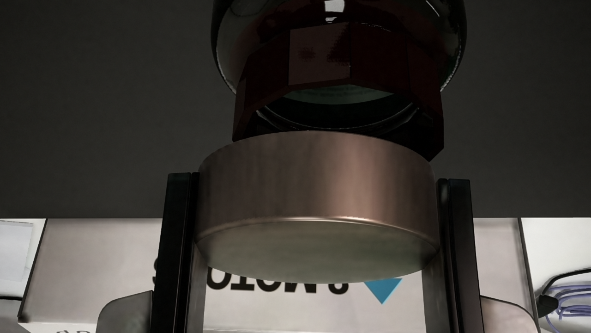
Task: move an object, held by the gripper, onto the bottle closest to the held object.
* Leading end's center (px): (315, 182)
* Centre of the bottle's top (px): (338, 144)
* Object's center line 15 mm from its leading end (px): (314, 245)
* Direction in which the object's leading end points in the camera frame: [0.02, -0.92, 0.39]
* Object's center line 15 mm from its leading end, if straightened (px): (314, 242)
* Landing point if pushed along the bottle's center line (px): (315, 158)
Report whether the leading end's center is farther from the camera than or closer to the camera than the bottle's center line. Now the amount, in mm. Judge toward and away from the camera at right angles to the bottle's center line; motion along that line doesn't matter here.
Farther, 7 mm
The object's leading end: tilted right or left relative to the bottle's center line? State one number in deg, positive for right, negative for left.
0
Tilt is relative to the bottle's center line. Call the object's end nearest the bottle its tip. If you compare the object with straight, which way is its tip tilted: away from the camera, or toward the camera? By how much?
Toward the camera, 6 degrees
